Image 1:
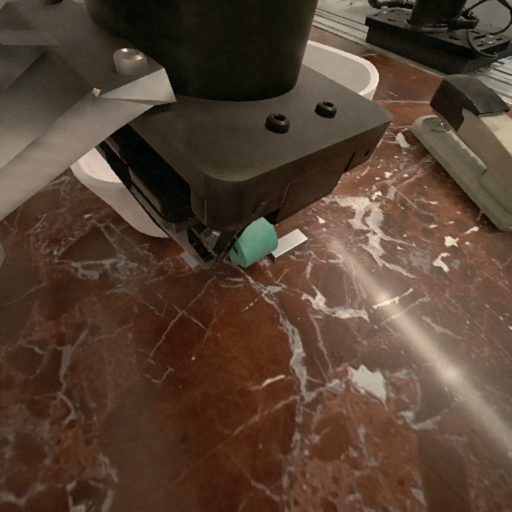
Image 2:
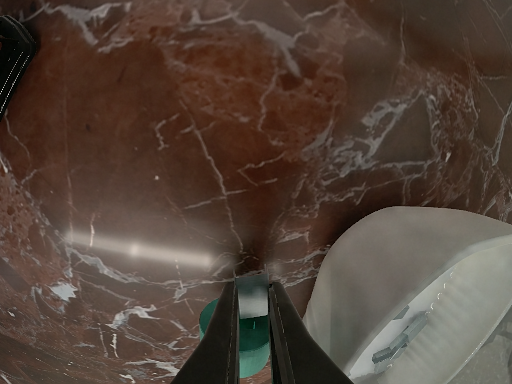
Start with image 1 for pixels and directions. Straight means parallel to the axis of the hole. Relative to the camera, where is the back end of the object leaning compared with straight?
Toward the camera

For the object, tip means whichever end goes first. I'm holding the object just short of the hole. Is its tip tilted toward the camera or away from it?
Away from the camera.

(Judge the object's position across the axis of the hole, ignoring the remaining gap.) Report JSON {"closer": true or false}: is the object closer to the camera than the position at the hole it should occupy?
{"closer": false}

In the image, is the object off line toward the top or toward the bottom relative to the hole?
Toward the top

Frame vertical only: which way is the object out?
Toward the top

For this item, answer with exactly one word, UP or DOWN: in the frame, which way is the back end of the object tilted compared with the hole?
DOWN
